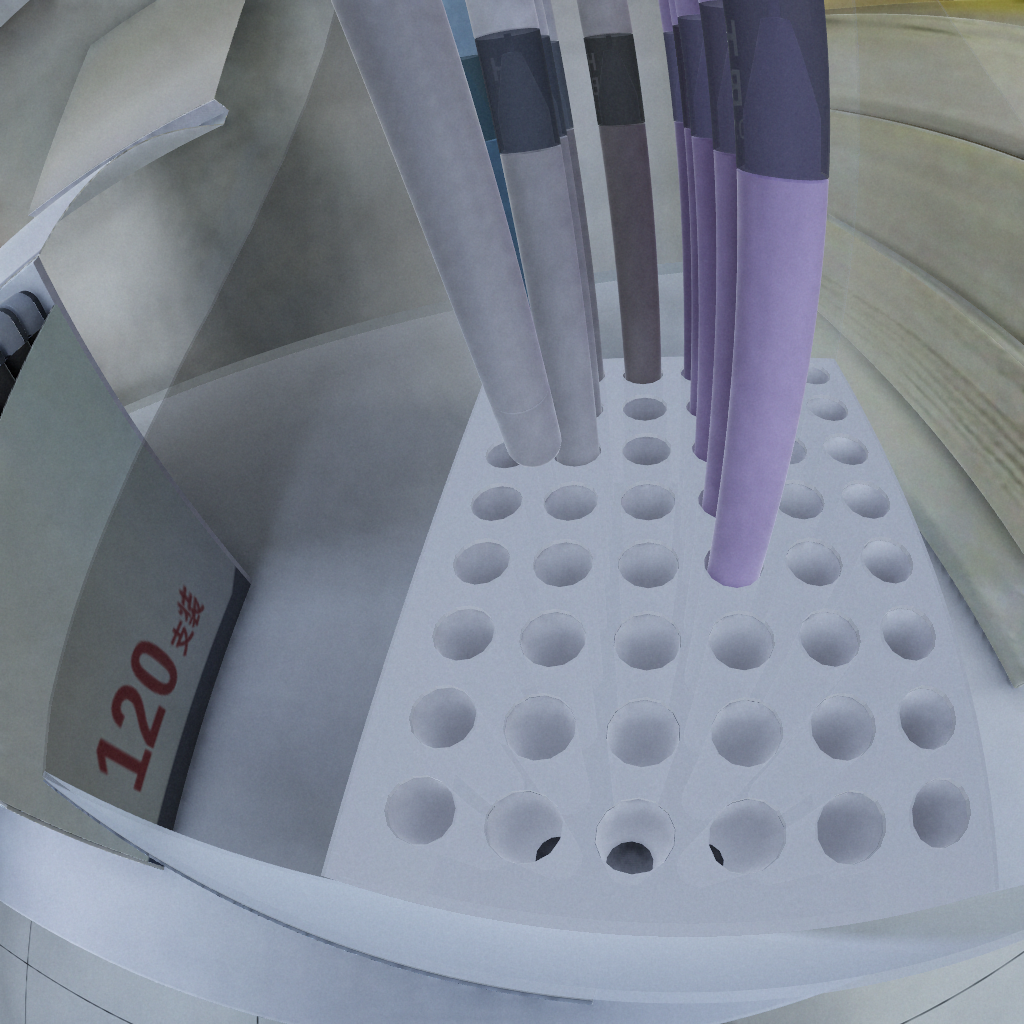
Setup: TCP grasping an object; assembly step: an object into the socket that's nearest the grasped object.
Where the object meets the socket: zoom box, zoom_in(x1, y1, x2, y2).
zoom_in(410, 270, 780, 640)
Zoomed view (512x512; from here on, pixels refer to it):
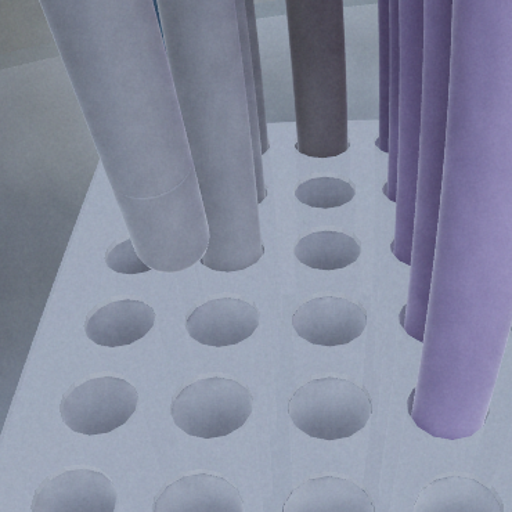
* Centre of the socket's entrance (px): (222, 318)
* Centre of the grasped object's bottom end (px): (174, 246)
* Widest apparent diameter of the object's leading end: 75 px
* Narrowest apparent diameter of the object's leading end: 58 px
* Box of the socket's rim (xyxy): [185, 292, 260, 346]
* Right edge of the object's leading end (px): (211, 238)
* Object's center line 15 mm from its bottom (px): (145, 153)
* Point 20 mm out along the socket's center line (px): (202, 191)
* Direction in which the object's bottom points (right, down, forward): [0.22, 0.51, 0.83]
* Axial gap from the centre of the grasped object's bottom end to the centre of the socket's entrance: 14 mm
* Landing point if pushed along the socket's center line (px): (191, 334)
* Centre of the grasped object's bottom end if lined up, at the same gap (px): (208, 230)
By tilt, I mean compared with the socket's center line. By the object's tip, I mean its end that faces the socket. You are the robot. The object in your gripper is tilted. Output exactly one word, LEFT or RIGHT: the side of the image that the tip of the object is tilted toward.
RIGHT
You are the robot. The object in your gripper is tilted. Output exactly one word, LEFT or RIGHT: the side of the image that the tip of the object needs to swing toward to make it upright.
LEFT
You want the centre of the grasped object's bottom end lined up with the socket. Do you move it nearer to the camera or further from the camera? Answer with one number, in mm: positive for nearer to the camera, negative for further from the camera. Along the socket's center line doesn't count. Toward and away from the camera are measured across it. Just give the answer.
-2
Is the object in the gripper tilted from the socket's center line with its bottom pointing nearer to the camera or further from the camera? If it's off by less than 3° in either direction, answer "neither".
Further
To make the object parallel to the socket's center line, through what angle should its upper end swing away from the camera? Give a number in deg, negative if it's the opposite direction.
12
